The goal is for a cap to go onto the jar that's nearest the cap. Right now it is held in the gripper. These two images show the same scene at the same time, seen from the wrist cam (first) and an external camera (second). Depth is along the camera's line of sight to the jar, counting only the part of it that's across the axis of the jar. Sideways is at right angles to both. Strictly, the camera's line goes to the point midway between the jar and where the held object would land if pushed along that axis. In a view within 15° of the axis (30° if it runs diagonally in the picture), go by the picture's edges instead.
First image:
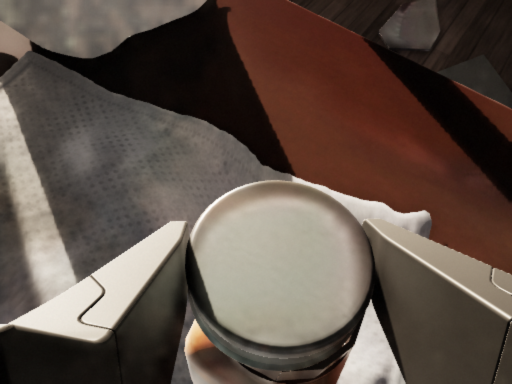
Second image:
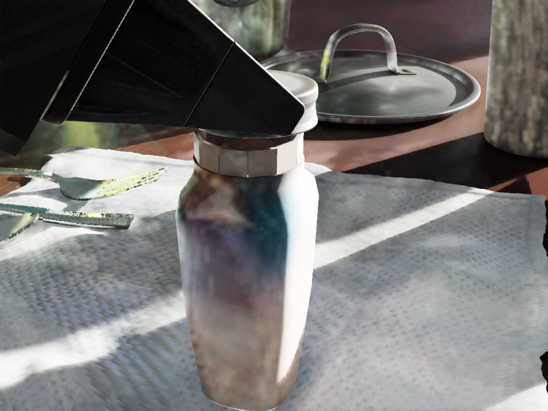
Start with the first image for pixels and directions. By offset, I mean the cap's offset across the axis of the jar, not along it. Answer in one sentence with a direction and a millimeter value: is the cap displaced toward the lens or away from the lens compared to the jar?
It is displaced 1 mm away from the lens.
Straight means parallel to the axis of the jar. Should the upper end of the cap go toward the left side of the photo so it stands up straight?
No
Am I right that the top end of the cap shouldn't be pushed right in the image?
No
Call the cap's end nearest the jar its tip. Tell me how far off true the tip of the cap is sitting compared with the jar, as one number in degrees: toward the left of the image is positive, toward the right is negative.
-4°
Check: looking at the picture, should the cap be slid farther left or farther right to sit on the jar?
Farther right
